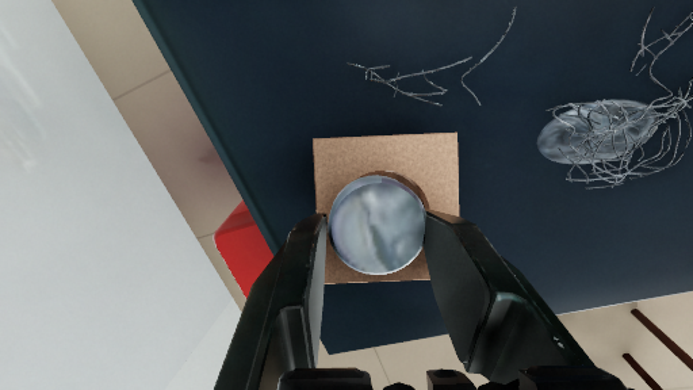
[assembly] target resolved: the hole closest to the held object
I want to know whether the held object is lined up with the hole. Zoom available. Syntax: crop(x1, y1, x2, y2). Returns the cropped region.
crop(220, 100, 440, 320)
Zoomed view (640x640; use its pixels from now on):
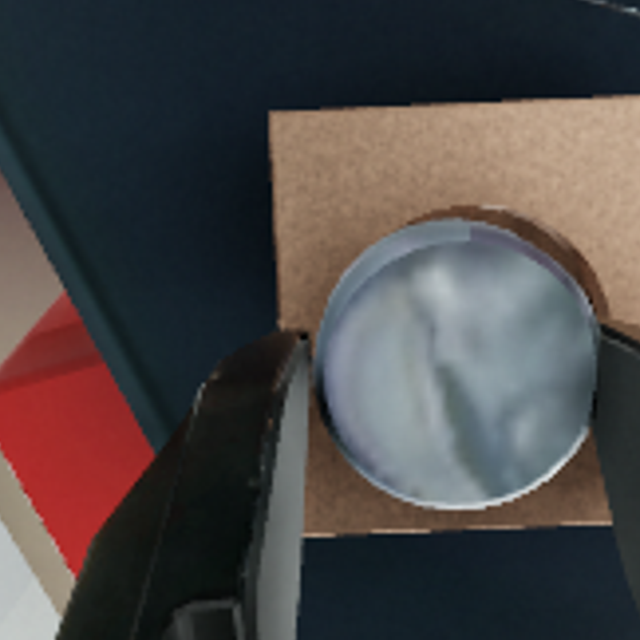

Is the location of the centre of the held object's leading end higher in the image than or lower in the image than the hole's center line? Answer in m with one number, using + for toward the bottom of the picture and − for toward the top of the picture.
+0.0003

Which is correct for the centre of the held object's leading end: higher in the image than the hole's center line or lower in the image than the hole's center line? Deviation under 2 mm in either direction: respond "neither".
neither

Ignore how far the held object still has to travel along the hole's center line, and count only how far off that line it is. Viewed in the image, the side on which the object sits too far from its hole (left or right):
Left

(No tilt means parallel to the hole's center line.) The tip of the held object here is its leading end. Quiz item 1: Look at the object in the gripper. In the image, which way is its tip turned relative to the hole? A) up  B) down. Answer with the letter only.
A
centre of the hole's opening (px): [475, 342]
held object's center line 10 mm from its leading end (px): [457, 368]
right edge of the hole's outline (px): [613, 342]
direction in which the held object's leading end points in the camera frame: [0.00, -0.17, 0.99]
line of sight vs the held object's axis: 16°

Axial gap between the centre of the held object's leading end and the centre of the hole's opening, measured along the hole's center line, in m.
Can't tell exactly when looking along the axis: probably 0.0000 to 0.0120 m. A side view would settle it.
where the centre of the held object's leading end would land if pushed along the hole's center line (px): [446, 343]
